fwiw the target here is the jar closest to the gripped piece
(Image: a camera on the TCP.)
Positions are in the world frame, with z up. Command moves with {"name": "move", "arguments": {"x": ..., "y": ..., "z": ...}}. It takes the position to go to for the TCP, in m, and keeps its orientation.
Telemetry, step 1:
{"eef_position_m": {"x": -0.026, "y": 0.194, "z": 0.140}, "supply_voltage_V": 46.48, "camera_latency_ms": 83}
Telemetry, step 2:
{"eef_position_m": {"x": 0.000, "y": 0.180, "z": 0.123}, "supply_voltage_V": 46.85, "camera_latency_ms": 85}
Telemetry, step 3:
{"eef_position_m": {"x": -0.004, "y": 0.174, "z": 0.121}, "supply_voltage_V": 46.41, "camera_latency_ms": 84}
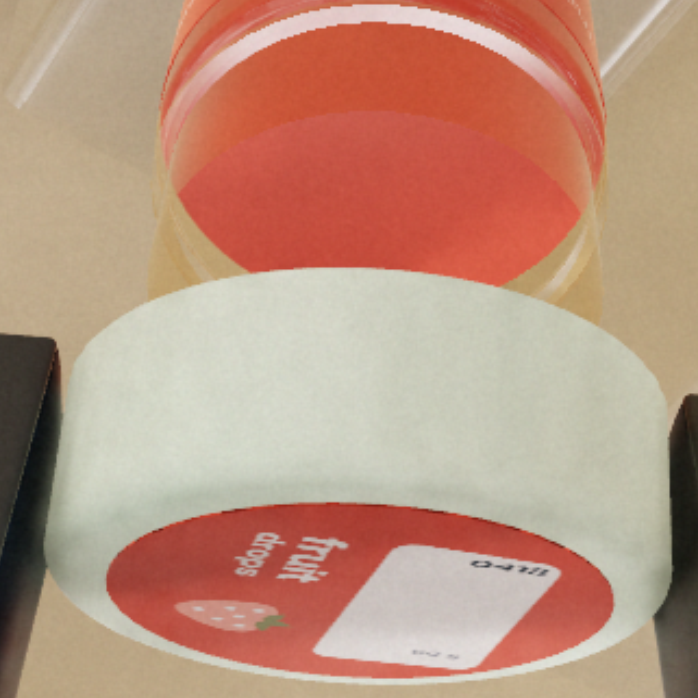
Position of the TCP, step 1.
{"x": -0.026, "y": 0.194, "z": 0.140}
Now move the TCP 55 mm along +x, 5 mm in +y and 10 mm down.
{"name": "move", "arguments": {"x": 0.051, "y": 0.179, "z": 0.111}}
